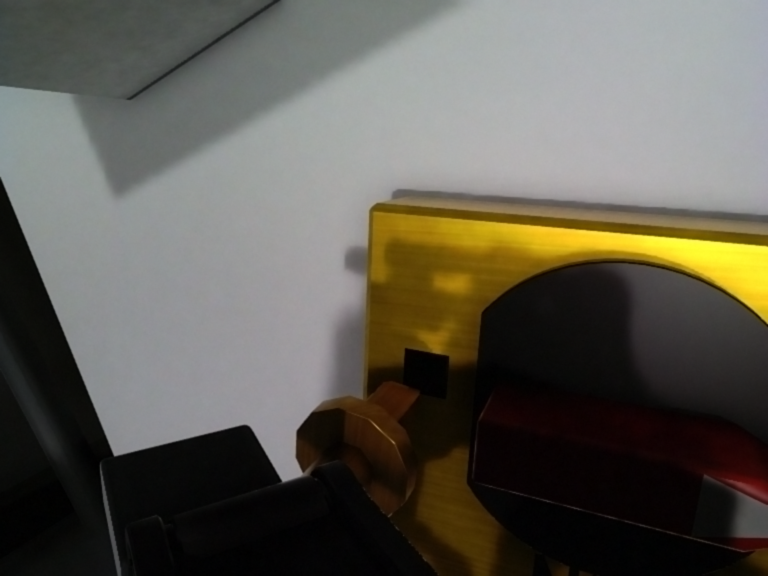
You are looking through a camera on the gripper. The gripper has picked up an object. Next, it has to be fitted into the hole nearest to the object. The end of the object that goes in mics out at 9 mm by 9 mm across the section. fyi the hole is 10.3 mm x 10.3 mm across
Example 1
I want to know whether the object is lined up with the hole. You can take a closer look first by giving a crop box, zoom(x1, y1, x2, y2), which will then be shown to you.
zoom(310, 330, 470, 490)
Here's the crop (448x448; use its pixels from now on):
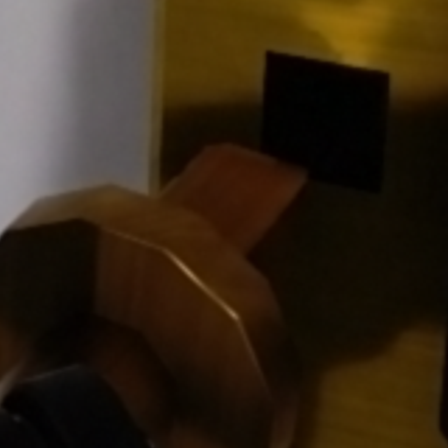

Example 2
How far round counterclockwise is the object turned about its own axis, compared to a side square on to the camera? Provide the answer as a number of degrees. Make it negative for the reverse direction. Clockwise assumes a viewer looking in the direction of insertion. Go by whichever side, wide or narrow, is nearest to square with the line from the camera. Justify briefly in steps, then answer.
Across its leading end, its midline runs from (219, 176) to (308, 205)
Square to the camera, that would run from (226, 159) to (301, 222)
So it's rolled about 27° counterclockwise
So: +27

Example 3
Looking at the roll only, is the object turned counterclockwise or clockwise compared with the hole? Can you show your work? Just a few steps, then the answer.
Across its leading end, its midline runs from (219, 176) to (308, 205)
Matched to the hole, that would run from (219, 180) to (308, 201)
So it's rolled about 6° clockwise
So: Clockwise

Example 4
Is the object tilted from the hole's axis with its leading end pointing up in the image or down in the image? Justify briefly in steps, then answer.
Leading end at (263, 190)
20 mm back along its center line: (154, 324)
If it were straight, that would be at (166, 302)
The difference has a component of 25.4 px down in the image
At about 12.75 px/mm, that's 25.4 / 12.75 = 2.0 mm
Its back end leans asin(2.0 / 20) = 6° that way, so its leading end points up in the image
So: Up

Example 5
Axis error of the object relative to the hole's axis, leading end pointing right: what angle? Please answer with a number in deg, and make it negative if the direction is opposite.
+3

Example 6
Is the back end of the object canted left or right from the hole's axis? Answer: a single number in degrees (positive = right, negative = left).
-3

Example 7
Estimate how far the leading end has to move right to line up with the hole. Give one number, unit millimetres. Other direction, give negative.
+0.2

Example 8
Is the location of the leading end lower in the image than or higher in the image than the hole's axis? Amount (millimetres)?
Lower, 0.3 mm

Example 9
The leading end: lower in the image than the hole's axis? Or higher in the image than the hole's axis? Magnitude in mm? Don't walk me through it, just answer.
Lower, 0.3 mm
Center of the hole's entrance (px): (323, 122)
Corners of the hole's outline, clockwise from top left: (271, 57), (383, 77), (375, 187), (265, 164)
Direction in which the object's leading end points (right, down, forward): [0.42, -0.31, 0.85]
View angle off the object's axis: 38°
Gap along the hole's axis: 15.4 mm
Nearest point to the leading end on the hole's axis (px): (265, 188)
